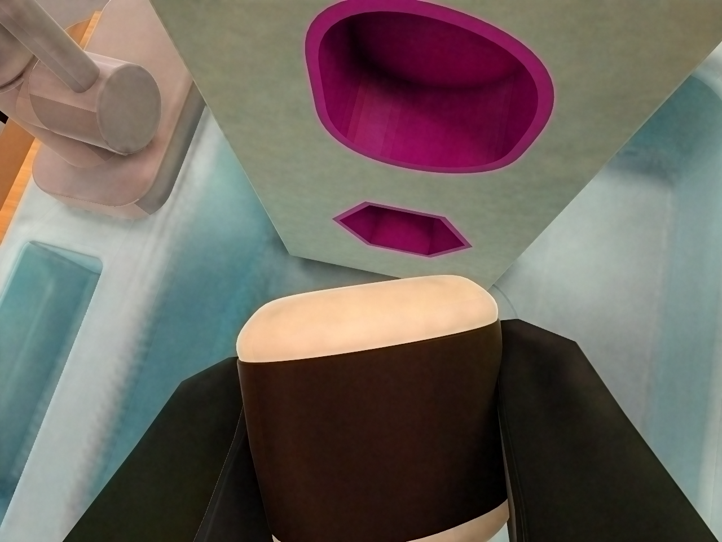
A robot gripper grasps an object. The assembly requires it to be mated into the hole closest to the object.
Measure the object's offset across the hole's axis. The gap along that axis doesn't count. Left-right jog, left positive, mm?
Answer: -3.1 mm
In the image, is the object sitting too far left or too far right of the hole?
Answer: Left
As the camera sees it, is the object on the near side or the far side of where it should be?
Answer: the near side
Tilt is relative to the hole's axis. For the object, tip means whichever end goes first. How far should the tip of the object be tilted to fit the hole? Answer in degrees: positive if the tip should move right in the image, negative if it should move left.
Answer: +20.7°
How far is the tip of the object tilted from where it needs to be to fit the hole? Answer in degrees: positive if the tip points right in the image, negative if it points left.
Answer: -20.7°
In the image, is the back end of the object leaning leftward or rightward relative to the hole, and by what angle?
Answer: Rightward, 20.7°
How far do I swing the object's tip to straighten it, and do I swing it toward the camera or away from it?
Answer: 12.7°, away from the camera
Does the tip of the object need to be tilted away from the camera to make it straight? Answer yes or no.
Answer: yes
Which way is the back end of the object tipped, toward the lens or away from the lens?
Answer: Away from the lens
